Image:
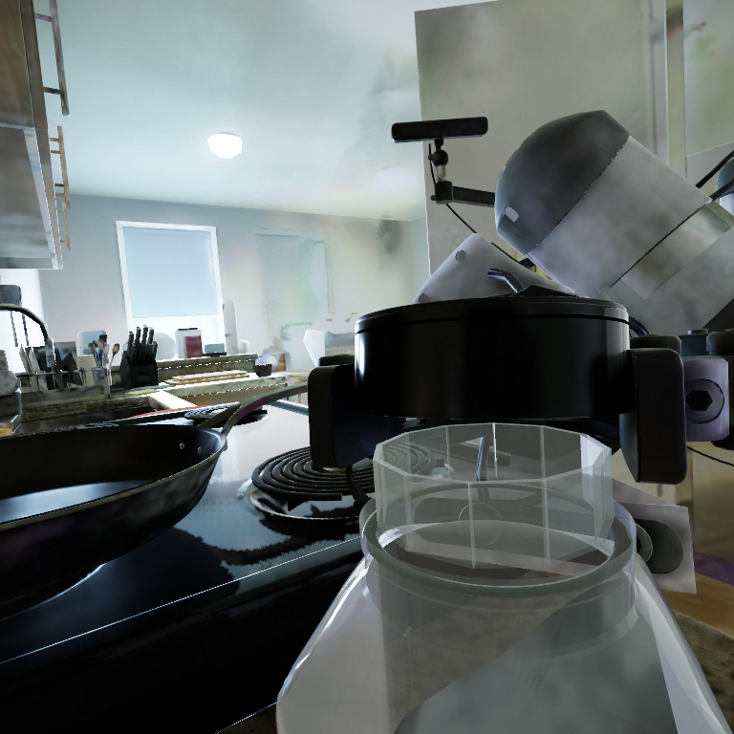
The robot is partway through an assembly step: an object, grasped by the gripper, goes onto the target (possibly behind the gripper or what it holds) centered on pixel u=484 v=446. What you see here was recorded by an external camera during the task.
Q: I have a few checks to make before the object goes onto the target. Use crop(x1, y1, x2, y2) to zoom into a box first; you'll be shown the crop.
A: crop(300, 220, 700, 620)
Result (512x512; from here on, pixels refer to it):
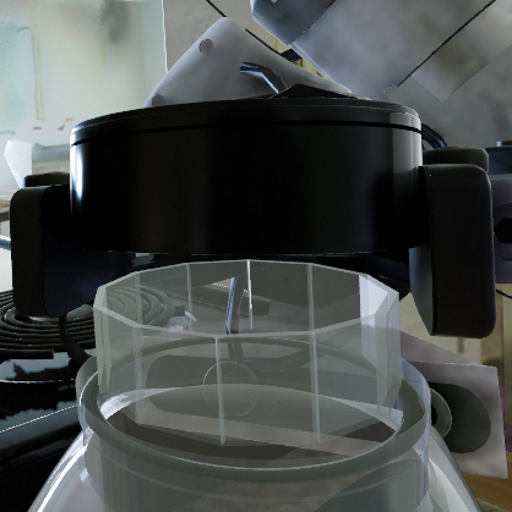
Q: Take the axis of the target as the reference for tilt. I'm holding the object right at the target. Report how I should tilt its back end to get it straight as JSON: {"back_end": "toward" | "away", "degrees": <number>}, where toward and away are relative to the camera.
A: {"back_end": "toward", "degrees": 7}
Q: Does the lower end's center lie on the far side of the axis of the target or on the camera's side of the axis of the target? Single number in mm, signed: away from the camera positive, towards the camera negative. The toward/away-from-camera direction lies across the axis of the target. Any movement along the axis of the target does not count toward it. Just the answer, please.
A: 0
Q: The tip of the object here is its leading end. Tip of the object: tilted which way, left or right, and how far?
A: 2° to the left
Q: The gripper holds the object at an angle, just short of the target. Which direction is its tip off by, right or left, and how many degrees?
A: Left, 2 degrees
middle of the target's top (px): (235, 289)
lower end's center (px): (235, 242)
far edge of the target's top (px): (234, 259)
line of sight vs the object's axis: 87 deg
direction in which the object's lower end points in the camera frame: [0.02, 1.00, -0.03]
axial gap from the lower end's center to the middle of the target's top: 8 mm
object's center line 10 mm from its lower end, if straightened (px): (232, 182)
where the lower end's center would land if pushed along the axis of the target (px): (238, 290)
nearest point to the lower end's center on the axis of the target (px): (233, 242)
